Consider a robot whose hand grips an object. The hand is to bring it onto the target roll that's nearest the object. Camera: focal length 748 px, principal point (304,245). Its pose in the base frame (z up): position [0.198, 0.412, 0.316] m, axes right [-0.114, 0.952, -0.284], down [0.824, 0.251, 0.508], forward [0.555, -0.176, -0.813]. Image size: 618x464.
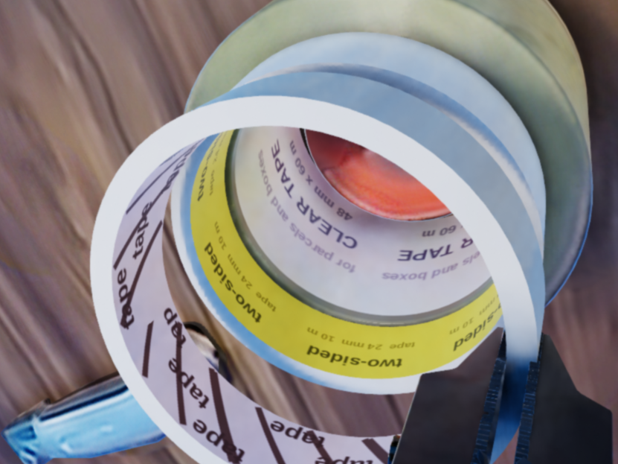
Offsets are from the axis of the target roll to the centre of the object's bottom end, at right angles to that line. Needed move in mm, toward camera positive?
-1 mm

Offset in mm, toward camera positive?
1 mm

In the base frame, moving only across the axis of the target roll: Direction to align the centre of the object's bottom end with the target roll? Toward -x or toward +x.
+x

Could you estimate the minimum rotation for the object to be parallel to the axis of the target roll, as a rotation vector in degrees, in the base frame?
[-4, 6, 0]

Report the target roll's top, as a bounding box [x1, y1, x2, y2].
[170, 61, 541, 393]

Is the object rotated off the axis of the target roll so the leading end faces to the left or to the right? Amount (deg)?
6 degrees right

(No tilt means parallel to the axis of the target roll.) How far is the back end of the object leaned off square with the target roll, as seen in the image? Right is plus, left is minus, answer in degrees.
-6°

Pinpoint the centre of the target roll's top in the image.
(344,248)

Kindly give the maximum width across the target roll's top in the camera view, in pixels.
383

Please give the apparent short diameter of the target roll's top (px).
319

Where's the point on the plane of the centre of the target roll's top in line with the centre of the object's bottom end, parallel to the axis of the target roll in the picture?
(344,244)

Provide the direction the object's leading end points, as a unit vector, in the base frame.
[0.11, 0.07, -0.99]

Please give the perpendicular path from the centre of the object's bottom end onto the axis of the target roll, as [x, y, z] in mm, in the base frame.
[1.1, 0.3, 0.0]

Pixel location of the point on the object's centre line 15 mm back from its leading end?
(303,313)

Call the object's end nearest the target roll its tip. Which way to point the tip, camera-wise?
Toward the camera.

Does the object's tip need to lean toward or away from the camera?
It needs to lean toward the camera.
